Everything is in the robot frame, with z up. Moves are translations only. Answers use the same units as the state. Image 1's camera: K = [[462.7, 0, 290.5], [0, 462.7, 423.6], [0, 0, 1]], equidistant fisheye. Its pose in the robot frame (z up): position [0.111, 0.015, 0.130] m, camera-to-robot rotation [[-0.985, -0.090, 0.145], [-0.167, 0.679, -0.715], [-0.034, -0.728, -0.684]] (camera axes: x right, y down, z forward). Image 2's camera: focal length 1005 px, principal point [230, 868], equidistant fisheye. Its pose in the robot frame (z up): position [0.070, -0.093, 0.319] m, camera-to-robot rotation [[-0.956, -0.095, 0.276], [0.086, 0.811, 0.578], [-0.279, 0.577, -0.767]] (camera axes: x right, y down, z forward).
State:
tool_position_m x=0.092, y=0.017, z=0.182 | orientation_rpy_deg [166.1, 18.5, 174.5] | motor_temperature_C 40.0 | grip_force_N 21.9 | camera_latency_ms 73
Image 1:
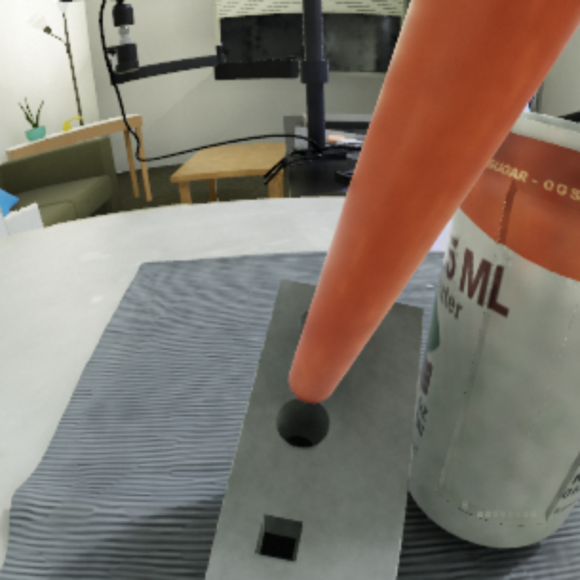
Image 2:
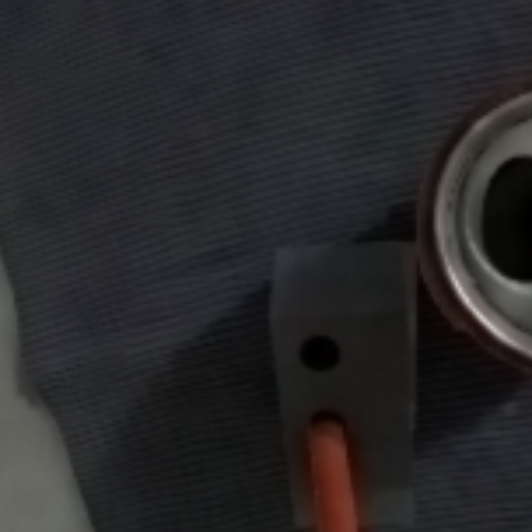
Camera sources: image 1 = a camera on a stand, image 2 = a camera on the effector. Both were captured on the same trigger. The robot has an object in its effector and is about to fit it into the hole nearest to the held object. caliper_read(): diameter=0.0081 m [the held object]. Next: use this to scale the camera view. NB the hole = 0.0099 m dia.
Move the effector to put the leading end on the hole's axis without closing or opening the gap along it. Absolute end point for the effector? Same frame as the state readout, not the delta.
x=0.092, y=0.021, z=0.180
